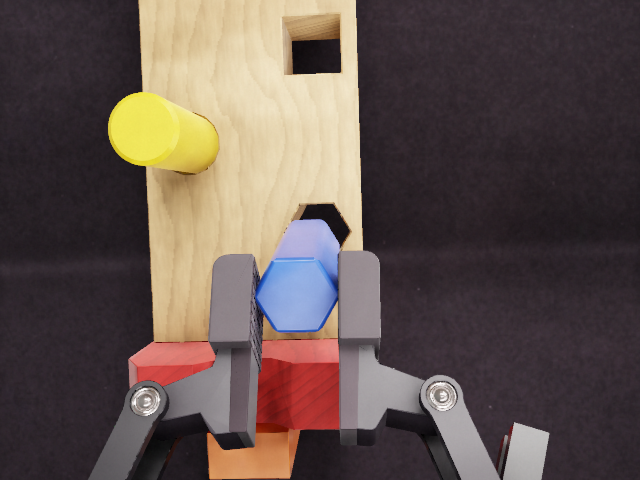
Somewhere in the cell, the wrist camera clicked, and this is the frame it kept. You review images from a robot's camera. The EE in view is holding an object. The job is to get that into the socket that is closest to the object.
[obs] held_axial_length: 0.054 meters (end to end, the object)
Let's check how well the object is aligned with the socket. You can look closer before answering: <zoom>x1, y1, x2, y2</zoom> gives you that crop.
<zoom>240, 190, 390, 340</zoom>
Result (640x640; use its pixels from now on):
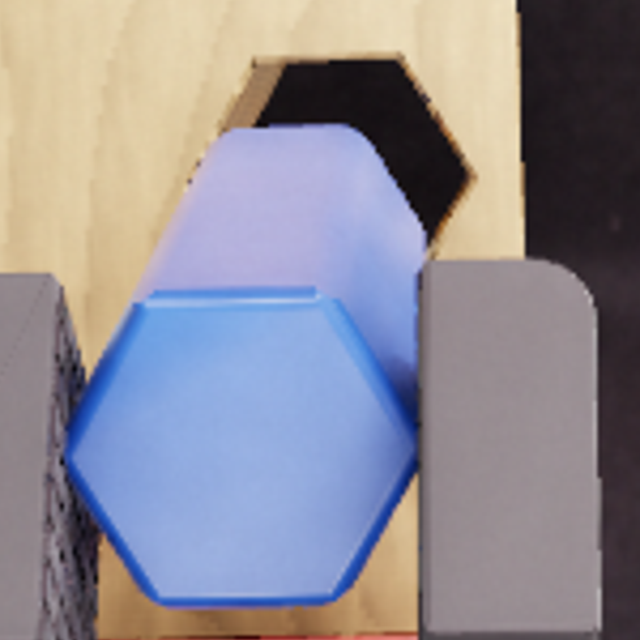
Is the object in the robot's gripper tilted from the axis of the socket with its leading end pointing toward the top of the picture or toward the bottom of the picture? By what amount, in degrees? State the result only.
up, 6 degrees
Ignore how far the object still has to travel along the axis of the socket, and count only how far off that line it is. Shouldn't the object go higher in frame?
Yes
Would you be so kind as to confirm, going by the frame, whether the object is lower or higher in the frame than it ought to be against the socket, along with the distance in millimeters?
Lower, 3.7 mm
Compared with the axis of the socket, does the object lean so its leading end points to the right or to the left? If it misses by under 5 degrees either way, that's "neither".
neither
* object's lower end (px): (293, 243)
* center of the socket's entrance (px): (333, 182)
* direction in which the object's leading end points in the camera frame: [0.03, -0.16, 0.99]
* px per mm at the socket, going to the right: 15.8
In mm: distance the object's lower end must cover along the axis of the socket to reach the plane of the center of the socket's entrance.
Hard to tell from nearly end-on: about 0 to 7 mm. A look from the side would settle it.
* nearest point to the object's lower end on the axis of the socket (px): (331, 183)
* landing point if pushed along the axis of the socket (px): (295, 241)
